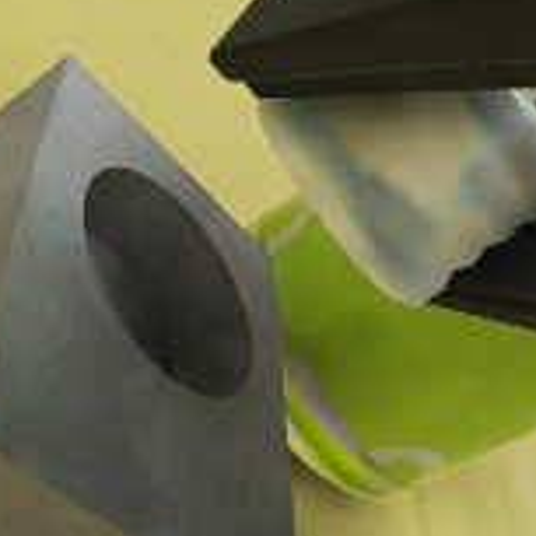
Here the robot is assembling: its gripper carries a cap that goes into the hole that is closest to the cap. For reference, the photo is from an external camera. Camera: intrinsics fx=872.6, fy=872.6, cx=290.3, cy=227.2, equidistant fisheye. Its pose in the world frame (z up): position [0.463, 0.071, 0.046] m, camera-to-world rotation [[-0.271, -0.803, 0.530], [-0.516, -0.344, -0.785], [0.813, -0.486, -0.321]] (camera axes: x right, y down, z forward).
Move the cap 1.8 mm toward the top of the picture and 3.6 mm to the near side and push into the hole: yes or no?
No. That move goes the wrong way. Tilt the cap's back end 5.3° toward the bottom of the picture and 7.1° to the near side, pivoting on its leading end. Shift the cap 1.8 mm toward the top of the picture and 3.6 mm to the far side. Then guide it straight in.
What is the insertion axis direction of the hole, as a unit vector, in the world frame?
[0.00, 0.00, -1.00]
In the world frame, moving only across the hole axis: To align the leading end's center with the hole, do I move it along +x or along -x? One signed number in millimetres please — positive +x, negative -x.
3.6
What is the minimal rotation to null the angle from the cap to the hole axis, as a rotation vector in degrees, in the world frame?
[-3, -8, 0]
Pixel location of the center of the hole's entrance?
(174, 279)
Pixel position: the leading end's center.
(332, 202)
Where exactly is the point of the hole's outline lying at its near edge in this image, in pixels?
(115, 313)
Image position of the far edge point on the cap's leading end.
(347, 193)
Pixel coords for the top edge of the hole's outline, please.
(108, 167)
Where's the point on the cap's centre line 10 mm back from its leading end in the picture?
(407, 147)
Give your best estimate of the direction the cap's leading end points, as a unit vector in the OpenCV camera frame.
[-0.79, 0.58, 0.20]
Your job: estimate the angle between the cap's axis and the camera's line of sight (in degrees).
81.5
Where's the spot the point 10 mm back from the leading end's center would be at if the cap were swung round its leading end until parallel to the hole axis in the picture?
(411, 155)
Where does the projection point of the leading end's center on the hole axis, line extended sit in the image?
(331, 183)
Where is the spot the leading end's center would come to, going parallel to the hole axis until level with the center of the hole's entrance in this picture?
(170, 299)
